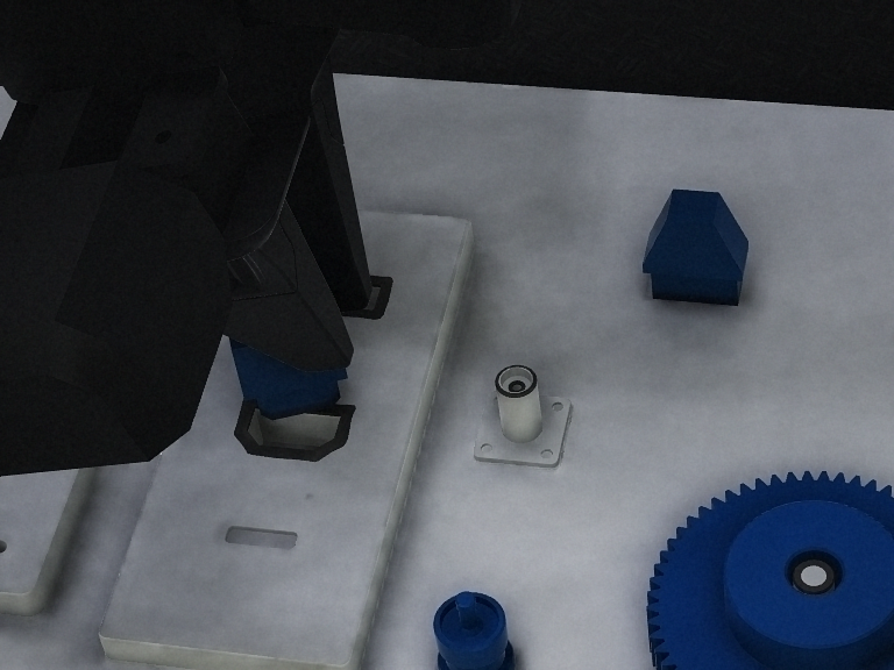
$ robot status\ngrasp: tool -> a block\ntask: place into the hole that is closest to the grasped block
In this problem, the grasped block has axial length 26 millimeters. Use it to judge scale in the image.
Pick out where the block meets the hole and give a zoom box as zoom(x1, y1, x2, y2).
zoom(220, 300, 390, 470)
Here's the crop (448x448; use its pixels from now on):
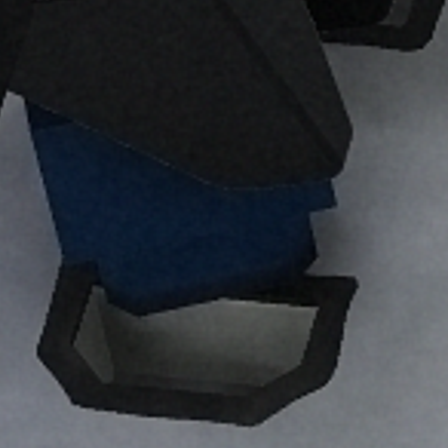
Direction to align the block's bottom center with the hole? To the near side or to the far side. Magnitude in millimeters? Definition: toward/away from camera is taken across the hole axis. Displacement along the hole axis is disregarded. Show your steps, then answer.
Bottom at [209, 261], hole at [189, 338]
Gap along the axis ≈ 0.8 mm
Pushed straight in, it lands at [210, 268]
Its miss has a component of 63.6 px to the far side
Scale that way ≈ 9.86 px/mm
Offset = 63.6 / 9.86 = 6.5 mm
Answer: 6.5 mm to the near side
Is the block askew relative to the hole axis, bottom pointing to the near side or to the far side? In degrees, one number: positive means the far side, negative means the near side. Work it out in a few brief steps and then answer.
Bottom at [209, 261]
10 mm back along its center line: [189, 178]
If it were straight, that would be at [189, 178]
The difference has a component of 0.9 px to the near side
At about 9.81 px/mm, that's 0.9 / 9.81 = 0.1 mm
Its rear end leans asin(0.1 / 10) = 1° that way, so its bottom points to the far side
Answer: 1
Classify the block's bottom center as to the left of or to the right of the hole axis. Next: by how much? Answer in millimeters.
2.9 mm right
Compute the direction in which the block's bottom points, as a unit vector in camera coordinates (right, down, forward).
[0.11, 0.65, 0.75]
